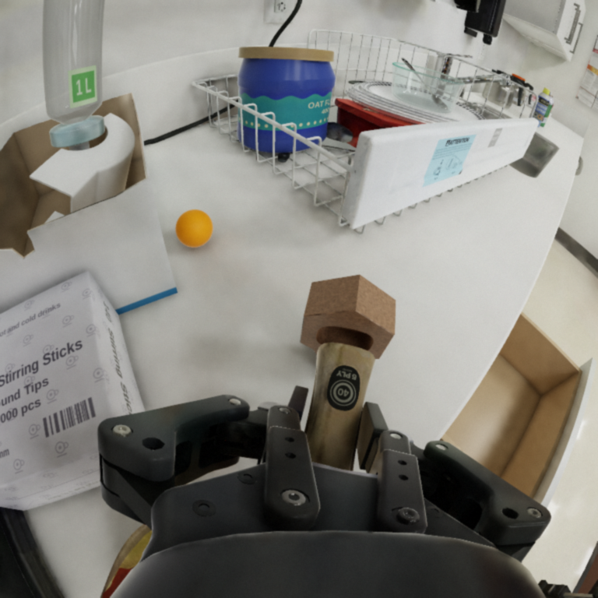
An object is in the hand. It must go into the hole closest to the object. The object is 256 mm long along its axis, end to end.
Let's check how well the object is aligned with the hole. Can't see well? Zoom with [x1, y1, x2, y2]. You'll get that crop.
[250, 290, 470, 510]
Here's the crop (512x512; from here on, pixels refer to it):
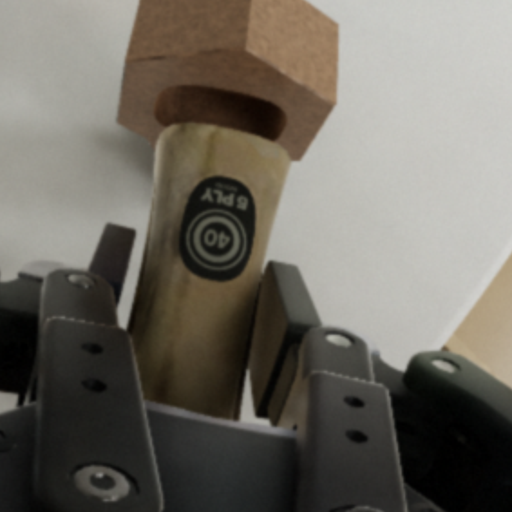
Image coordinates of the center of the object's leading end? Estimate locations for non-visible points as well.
(224, 153)
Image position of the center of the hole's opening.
(220, 116)
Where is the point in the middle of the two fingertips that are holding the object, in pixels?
(191, 285)
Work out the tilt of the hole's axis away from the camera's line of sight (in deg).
59°
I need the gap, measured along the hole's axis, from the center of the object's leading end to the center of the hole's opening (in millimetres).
13.5 mm
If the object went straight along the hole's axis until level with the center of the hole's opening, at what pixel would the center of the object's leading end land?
(230, 108)
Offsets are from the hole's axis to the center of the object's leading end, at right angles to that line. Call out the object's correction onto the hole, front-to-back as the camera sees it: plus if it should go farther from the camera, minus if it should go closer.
+4.7 mm
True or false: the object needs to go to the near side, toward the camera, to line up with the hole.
False
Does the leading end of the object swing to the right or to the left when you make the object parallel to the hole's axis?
left
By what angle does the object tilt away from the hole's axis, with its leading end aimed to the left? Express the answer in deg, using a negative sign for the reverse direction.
-2
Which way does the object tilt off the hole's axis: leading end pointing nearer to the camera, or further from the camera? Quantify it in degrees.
further, 8°
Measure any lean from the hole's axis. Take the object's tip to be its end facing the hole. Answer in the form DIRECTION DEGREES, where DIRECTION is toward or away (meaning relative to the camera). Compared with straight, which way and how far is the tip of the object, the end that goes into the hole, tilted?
away 8
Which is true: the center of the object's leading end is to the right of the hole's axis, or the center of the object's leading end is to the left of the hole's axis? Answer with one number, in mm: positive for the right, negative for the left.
2.5
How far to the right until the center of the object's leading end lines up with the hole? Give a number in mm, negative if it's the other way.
-2.5
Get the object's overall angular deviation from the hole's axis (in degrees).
8°
